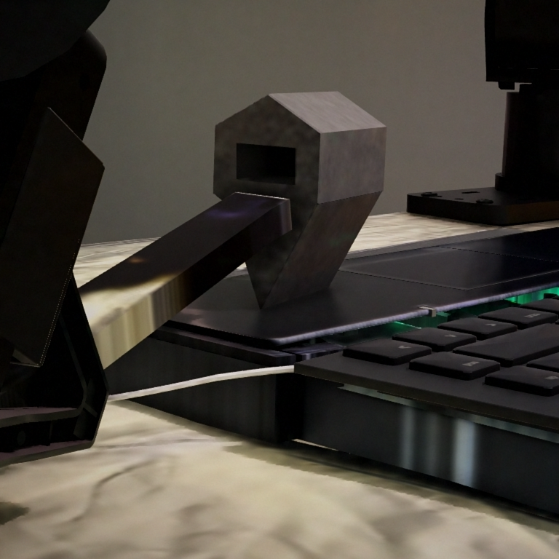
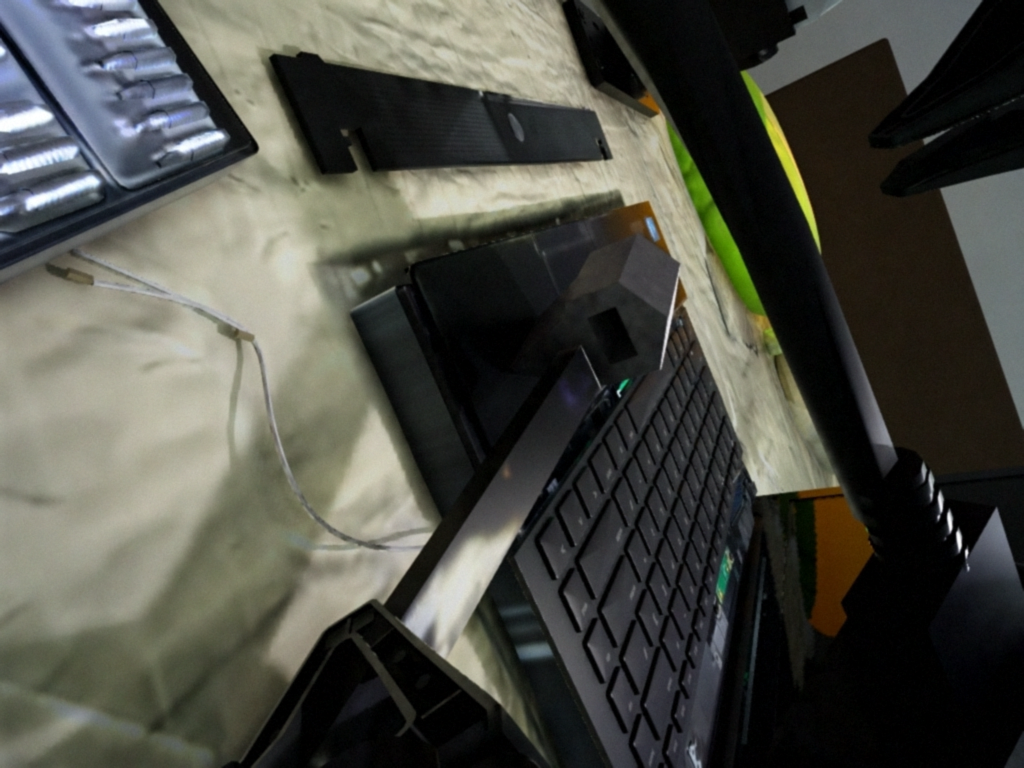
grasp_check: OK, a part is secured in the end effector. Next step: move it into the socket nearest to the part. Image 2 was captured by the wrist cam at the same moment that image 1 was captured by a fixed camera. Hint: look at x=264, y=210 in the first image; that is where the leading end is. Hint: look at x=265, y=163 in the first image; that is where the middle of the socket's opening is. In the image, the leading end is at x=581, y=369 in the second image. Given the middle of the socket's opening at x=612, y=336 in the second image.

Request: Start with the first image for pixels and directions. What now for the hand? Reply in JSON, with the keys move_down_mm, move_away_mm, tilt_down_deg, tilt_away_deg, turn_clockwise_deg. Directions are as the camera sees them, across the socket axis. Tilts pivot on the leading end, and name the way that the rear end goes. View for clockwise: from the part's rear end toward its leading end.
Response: {"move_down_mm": -12.1, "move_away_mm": 1.3, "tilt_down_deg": -11, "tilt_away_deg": -1, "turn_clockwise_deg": -1}
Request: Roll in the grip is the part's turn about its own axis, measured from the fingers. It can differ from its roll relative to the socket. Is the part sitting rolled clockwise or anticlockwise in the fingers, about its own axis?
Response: Clockwise
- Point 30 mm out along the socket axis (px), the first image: x=210, y=171
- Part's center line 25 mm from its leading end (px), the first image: x=221, y=238
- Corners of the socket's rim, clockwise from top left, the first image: x=236, y=142, x=296, y=147, x=294, y=185, x=235, y=179
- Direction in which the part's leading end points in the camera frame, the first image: [0.42, -0.33, 0.85]
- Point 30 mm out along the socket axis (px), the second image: x=595, y=384
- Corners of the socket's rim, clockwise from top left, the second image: x=585, y=317, x=615, y=306, x=638, y=355, x=609, y=365
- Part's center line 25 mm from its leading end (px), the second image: x=551, y=417
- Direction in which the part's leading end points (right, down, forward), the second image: [0.42, -0.58, 0.70]
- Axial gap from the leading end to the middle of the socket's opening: 7.5 mm
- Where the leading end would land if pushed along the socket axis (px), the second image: x=585, y=358
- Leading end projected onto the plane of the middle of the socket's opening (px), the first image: x=277, y=207
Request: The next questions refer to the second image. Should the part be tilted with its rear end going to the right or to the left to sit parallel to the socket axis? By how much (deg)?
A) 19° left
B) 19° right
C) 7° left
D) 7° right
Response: D
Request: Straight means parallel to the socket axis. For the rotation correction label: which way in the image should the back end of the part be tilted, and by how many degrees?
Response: Right, 7°
